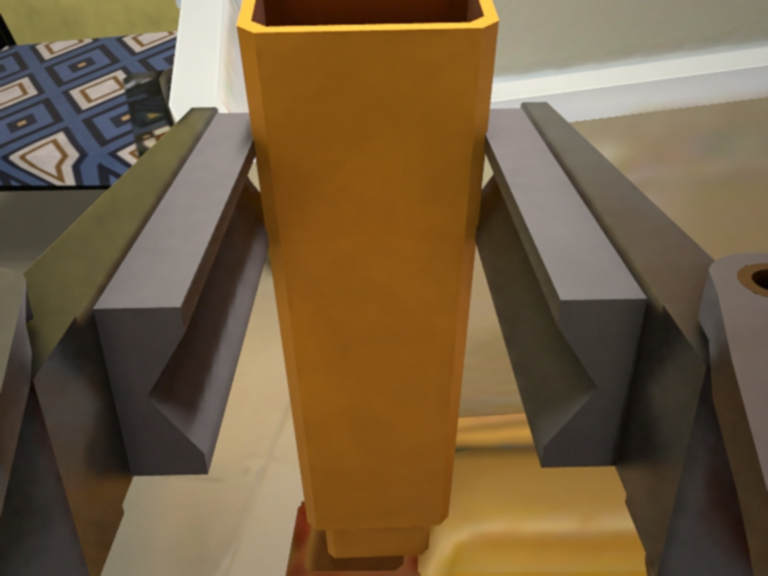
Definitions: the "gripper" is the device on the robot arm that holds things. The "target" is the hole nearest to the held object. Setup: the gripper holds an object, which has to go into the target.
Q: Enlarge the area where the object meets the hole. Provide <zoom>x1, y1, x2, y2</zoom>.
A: <zoom>130, 160, 540, 570</zoom>
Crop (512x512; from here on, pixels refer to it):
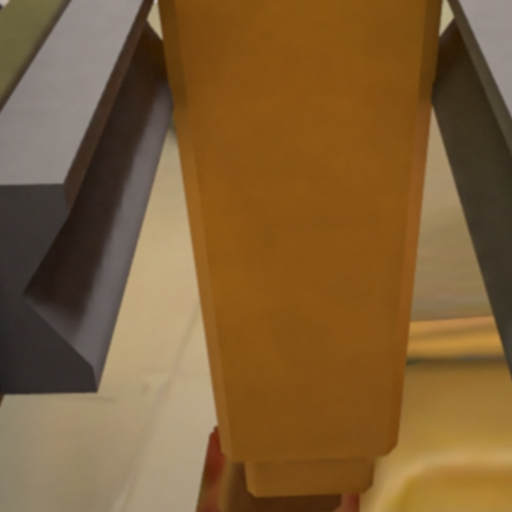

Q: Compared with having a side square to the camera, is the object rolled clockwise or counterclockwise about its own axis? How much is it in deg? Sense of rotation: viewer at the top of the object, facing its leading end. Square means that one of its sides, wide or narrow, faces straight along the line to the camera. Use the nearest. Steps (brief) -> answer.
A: Across its leading end, its midline runs from (247, 461) to (370, 457)
Square to the camera, that would run from (247, 460) to (370, 457)
So it's rolled about 1° counterclockwise
=> Counterclockwise, 1°

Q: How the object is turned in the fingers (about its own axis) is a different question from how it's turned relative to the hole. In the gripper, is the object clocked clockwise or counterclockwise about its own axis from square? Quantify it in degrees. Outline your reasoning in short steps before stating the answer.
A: Across its leading end, its midline runs from (247, 461) to (370, 457)
Square in the fingers, that would run from (247, 460) to (370, 458)
So it's rolled about 1° counterclockwise
=> Counterclockwise, 1°

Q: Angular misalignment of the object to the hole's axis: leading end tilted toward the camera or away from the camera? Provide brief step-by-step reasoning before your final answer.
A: Leading end at (309, 459)
50 mm back along its center line: (306, 312)
If it were straight, that would be at (258, 314)
The difference has a component of 13.4 px toward the camera
At about 4.42 px/mm, that's 13.4 / 4.42 = 3.0 mm
Its top leans asin(3.0 / 50) = 3° that way, so its leading end points away from the camera
=> Away

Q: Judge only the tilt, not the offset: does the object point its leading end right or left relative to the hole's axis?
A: Left

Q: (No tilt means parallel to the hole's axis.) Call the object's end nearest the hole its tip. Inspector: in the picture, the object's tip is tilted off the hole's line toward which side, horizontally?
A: Left

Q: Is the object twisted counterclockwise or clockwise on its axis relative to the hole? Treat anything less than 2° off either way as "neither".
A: Counterclockwise

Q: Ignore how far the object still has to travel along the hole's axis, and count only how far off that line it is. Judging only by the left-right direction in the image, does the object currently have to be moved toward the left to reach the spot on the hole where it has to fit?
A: Yes

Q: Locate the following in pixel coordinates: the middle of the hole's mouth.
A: (281, 475)

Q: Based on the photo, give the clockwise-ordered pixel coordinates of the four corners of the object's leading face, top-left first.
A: (248, 428), (367, 423), (373, 492), (247, 497)

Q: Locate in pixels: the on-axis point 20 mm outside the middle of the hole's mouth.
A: (262, 426)

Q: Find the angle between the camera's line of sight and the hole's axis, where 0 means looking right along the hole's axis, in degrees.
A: 31°

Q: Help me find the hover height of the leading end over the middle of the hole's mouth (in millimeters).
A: 5.0 mm

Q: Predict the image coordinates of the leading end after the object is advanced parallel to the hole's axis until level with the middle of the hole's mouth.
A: (313, 471)
